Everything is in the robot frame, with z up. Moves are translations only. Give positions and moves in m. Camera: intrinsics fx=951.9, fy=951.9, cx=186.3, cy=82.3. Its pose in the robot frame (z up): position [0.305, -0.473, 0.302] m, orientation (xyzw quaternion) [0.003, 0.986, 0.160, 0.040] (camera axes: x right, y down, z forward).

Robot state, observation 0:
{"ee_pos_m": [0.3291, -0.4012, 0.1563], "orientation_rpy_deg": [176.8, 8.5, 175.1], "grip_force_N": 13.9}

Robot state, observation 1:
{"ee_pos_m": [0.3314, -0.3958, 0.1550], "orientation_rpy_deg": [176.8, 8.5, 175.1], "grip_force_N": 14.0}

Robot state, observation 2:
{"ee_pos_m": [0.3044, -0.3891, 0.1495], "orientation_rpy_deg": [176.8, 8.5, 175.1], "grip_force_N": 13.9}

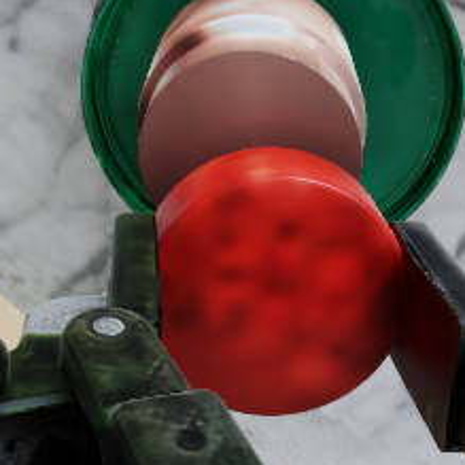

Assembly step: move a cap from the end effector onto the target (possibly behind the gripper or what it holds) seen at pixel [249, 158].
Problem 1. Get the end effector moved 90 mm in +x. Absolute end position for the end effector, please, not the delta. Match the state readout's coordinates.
[0.3944, -0.3891, 0.1495]
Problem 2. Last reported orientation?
[176.8, 8.5, 175.1]
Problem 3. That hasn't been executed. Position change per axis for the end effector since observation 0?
[-0.0247, 0.0121, -0.0068]
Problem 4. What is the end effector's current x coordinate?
0.3044 m
